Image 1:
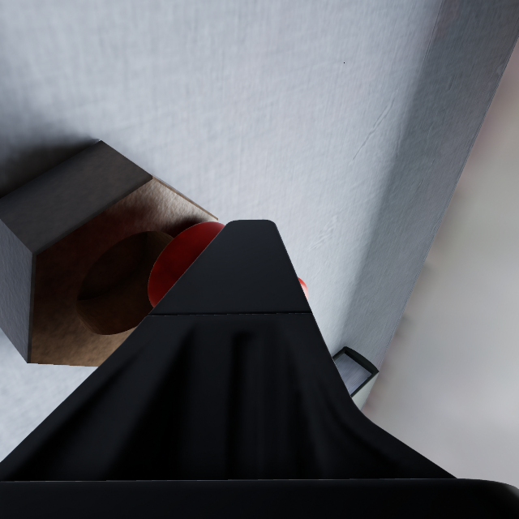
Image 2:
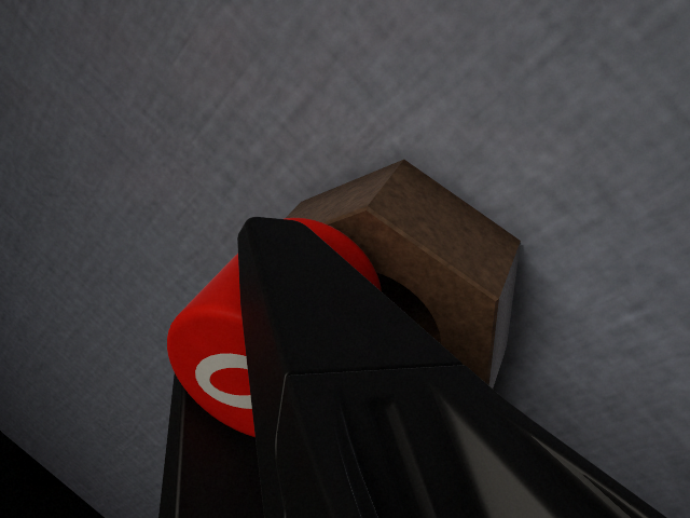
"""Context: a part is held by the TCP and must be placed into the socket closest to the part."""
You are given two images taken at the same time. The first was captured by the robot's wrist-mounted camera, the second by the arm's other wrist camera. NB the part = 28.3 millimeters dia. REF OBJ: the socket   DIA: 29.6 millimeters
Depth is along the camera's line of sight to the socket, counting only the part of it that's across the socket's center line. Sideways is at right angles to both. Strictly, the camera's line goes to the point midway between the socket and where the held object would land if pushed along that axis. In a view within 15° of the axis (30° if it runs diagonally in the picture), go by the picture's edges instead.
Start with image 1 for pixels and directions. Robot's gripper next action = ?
Shift the part 12.6 mm toward the bottom of the picture and 9.5 mm toward the viewer. Then guide it straight in.
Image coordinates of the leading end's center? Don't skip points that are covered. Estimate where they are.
x=191, y=267
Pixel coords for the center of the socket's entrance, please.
x=134, y=284
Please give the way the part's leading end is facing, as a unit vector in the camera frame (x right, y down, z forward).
[-0.71, -0.51, 0.49]
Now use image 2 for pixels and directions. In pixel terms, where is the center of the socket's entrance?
x=370, y=329
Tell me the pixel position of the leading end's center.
x=315, y=278
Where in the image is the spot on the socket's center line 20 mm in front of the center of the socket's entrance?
x=328, y=399
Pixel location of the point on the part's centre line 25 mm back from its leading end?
x=251, y=363
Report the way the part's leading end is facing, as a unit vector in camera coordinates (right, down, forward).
[0.39, -0.54, 0.75]
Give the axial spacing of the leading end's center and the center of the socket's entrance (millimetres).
2.5 mm
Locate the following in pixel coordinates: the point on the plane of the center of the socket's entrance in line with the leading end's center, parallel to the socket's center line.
x=320, y=271
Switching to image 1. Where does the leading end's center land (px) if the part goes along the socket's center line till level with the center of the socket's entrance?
x=185, y=262
